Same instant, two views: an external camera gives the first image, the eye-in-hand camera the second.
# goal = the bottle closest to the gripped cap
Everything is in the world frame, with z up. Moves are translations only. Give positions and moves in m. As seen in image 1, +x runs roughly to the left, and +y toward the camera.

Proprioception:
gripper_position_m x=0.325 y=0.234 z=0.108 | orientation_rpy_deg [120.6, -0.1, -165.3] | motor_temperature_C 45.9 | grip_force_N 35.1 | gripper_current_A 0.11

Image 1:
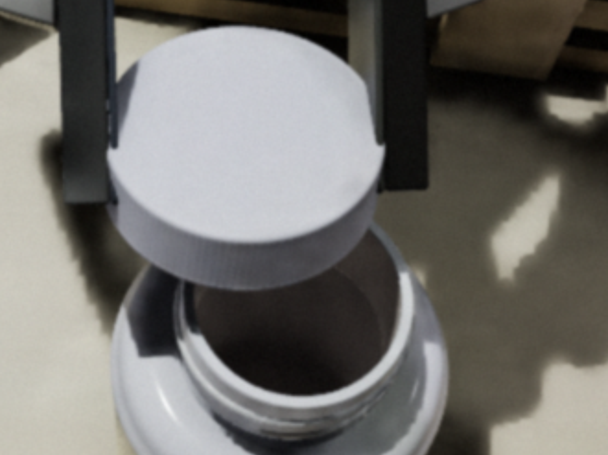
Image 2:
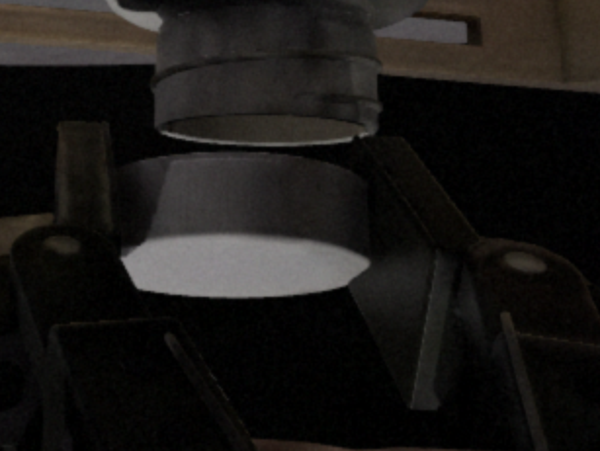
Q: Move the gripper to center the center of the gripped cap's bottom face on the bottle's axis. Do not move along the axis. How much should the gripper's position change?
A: x=-0.012 y=0.011 z=0.000

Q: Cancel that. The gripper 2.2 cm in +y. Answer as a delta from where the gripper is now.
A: x=0.000 y=0.022 z=0.000
